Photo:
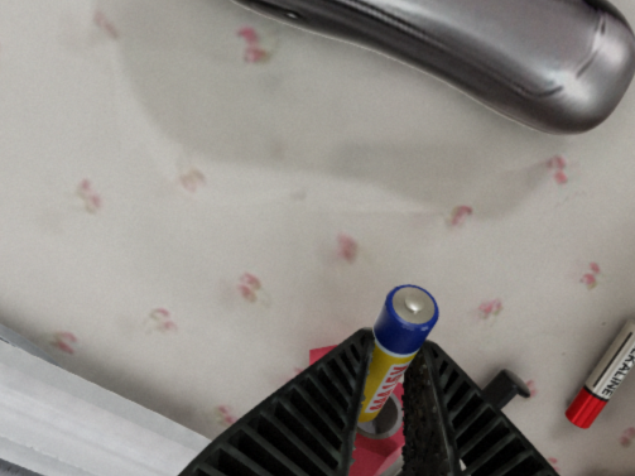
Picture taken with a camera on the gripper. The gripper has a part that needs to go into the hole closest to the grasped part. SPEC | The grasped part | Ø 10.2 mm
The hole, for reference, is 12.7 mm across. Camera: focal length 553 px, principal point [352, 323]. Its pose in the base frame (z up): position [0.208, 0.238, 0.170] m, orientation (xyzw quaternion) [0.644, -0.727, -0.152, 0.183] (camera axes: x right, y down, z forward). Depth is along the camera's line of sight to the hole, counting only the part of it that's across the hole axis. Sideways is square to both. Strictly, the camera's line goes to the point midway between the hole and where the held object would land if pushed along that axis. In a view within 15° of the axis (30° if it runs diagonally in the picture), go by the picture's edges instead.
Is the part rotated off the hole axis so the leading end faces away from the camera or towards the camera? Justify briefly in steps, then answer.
Leading end at [359, 404]
30 mm back along its center line: [393, 342]
If it were straight, that would be at [397, 335]
The difference has a component of 8.5 px towards the camera
At about 3.82 px/mm, that's 8.5 / 3.82 = 2.2 mm
Its rear end leans asin(2.2 / 30) = 4° that way, so its leading end points away from the camera
Final answer: Away
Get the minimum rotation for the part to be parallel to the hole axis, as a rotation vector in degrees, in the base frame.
[2, 3, -2]
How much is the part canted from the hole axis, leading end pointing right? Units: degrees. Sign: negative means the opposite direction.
0
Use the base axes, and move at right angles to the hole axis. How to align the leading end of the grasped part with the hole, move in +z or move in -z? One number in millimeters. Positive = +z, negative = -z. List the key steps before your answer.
Move right ≈ 3.9 mm, along [-0.49, -0.79, 0.38]
Move away from the camera ≈ 2.1 mm, along [0.23, -0.53, -0.81]
z: 3.9 × 0.38 + 2.1 × -0.81 = -0.2 mm
Final answer: -0.2
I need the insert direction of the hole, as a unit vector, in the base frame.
[-0.84, 0.31, -0.44]
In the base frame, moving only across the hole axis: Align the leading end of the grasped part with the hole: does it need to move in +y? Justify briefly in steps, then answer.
Move right ≈ 3.9 mm, along [-0.49, -0.79, 0.38]
Move away from the camera ≈ 2.1 mm, along [0.23, -0.53, -0.81]
y: 3.9 × -0.79 + 2.1 × -0.53 = -4.2 mm
Final answer: No
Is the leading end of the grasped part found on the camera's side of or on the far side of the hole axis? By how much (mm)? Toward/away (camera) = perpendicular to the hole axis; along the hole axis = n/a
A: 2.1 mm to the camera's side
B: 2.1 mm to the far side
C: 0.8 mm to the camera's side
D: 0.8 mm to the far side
A
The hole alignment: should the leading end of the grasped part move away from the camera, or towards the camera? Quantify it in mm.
2.1 mm away
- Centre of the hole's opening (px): [373, 410]
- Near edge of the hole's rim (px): [362, 429]
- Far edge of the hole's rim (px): [384, 391]
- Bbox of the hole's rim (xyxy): [348, 387, 397, 433]
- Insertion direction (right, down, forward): [-0.25, 0.58, 0.78]
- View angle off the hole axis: 32°
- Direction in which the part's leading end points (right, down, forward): [-0.22, 0.53, 0.82]
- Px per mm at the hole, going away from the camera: 3.4
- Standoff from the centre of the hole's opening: 2.4 mm
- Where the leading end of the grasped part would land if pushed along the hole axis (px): [356, 408]
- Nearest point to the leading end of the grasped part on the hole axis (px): [376, 405]
